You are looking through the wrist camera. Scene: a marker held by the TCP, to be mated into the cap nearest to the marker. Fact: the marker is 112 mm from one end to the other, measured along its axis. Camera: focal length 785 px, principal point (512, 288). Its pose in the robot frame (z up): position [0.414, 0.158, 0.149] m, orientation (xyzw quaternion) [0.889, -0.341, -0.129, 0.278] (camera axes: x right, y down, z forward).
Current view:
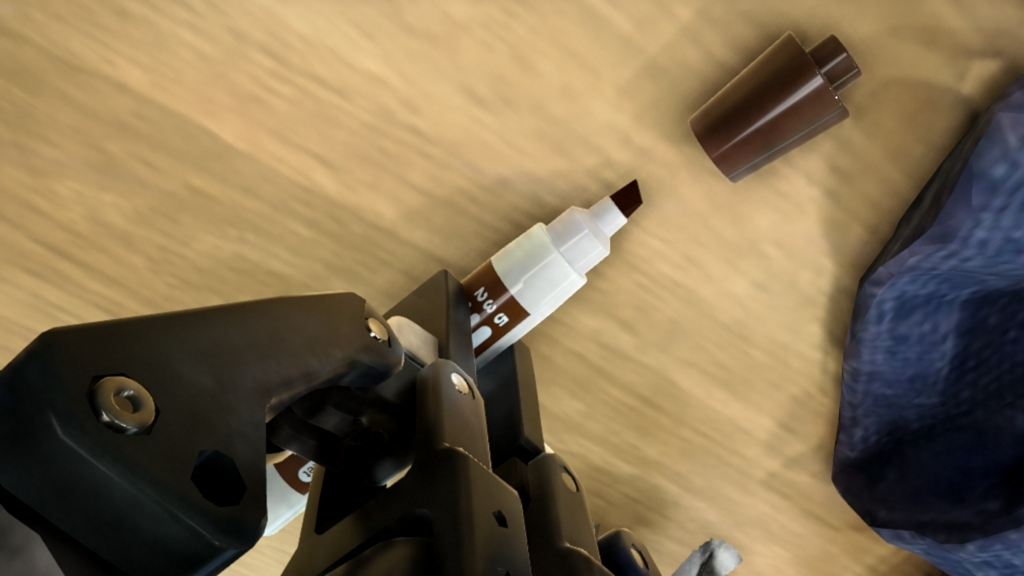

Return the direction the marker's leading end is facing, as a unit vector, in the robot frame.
[0.97, -0.07, -0.23]
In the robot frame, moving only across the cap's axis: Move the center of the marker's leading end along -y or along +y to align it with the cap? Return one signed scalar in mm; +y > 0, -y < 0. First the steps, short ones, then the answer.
Move toward the bottom of the picture ≈ 2.6 mm, along [0.00, -0.89, 0.45]
Move to the far side ≈ -2.0 mm, along [0.00, -0.45, -0.89]
y: 2.6 × -0.89 + -2.0 × -0.45 = -1.4 mm
Answer: -1.4
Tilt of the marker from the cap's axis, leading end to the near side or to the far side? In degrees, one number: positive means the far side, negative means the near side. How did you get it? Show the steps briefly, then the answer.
Leading end at (641, 185)
50 mm back along its center line: (455, 335)
If it were straight, that would be at (466, 314)
The difference has a component of 27.0 px to the near side
At about 2.23 px/mm, that's 27.0 / 2.23 = 12.1 mm
Its tail end leans asin(12.1 / 50) = 14° that way, so its leading end points to the far side
Answer: 14
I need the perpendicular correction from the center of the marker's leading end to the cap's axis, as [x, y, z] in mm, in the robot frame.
[0.0, -1.5, 2.9]
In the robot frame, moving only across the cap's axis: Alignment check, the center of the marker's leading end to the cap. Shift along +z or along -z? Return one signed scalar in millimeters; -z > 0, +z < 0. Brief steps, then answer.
Move toward the bottom of the picture ≈ 2.6 mm, along [0.00, -0.89, 0.45]
Move to the far side ≈ -2.0 mm, along [0.00, -0.45, -0.89]
z: 2.6 × 0.45 + -2.0 × -0.89 = 3.0 mm
Answer: -3.0
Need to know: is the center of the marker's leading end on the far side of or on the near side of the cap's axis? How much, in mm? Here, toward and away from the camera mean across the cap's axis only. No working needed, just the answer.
far side, 2.0 mm
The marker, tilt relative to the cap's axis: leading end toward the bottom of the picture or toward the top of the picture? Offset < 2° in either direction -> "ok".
up
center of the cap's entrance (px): (711, 151)
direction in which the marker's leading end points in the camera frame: [0.77, -0.61, -0.19]
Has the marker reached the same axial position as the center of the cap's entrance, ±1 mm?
no
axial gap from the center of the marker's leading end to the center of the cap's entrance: 15.2 mm
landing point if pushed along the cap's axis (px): (705, 139)
